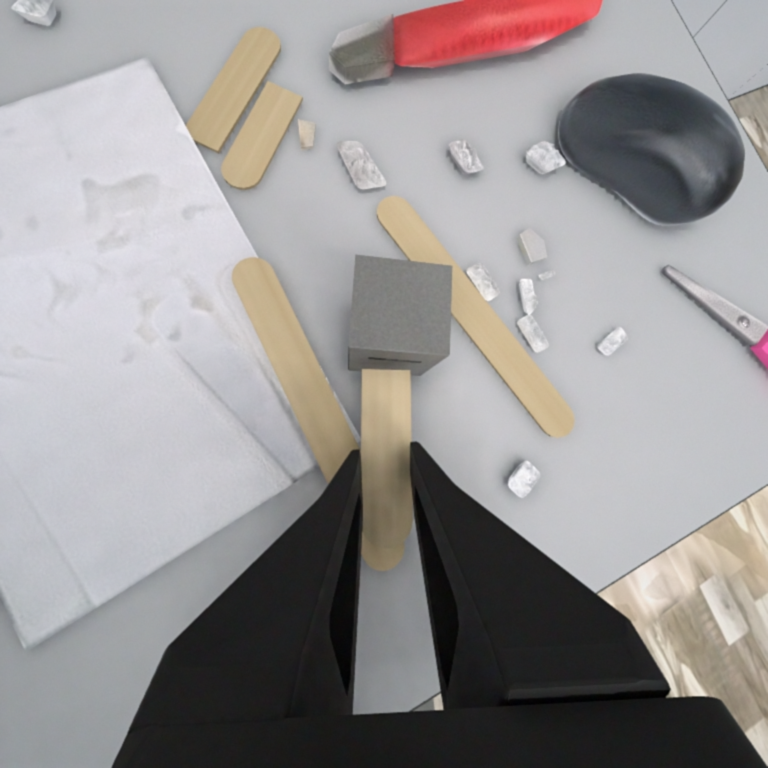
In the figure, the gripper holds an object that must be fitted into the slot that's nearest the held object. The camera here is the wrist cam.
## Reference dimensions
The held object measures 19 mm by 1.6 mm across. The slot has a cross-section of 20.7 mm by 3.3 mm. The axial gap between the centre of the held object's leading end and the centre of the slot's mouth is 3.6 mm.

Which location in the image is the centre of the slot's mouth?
[395, 360]
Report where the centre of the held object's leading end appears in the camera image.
[386, 370]
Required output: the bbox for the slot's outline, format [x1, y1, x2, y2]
[368, 357, 422, 363]
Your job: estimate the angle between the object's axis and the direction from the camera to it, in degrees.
77.5
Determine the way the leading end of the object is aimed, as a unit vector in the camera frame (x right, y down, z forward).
[0.00, -0.98, 0.17]
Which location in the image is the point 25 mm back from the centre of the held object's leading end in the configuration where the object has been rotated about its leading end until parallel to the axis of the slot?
[382, 434]
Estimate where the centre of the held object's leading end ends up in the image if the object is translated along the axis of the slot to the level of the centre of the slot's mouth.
[386, 361]
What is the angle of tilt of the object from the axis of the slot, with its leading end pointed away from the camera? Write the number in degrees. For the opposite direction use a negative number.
+1.8
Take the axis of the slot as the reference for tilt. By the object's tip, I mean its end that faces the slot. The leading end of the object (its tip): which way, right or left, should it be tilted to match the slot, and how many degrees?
Right, 3.5°
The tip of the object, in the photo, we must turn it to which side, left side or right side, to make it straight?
right
